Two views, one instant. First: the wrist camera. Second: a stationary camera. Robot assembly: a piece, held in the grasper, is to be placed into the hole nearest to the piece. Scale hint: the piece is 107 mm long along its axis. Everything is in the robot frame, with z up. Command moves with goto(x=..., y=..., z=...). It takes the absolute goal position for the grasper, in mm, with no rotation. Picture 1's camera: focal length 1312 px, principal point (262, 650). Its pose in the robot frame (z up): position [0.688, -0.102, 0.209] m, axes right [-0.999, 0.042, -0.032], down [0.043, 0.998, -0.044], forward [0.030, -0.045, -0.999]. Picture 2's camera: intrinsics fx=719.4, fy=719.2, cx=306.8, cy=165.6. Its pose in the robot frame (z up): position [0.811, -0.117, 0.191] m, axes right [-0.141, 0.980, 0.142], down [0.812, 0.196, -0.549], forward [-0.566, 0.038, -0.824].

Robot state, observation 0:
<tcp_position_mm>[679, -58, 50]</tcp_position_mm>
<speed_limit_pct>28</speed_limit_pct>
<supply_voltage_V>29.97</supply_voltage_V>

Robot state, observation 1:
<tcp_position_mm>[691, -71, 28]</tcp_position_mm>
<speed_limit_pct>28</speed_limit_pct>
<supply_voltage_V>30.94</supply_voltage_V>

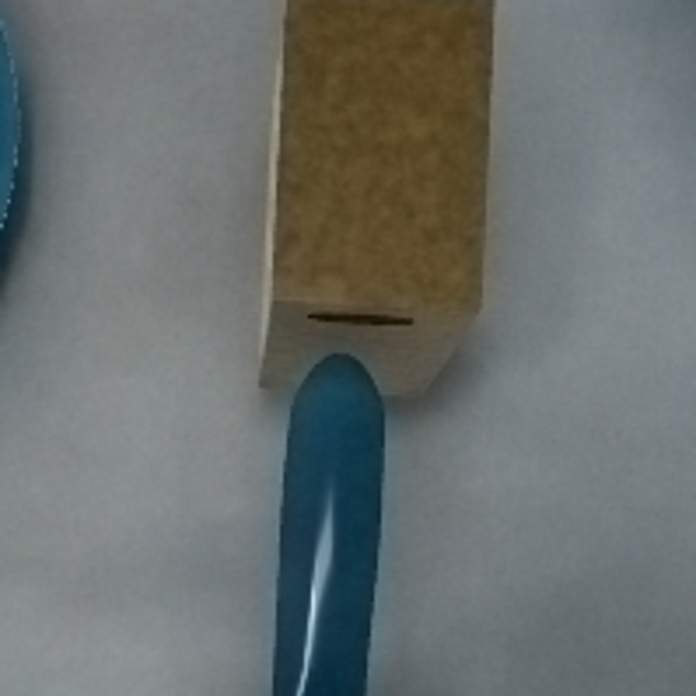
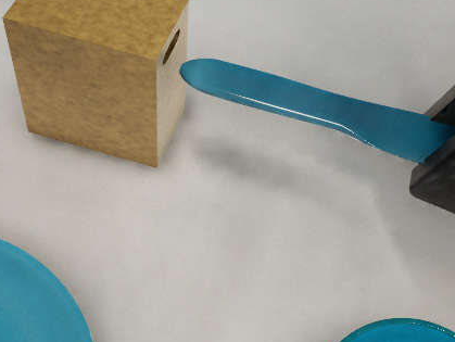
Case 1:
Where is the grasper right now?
[691, -71, 28]
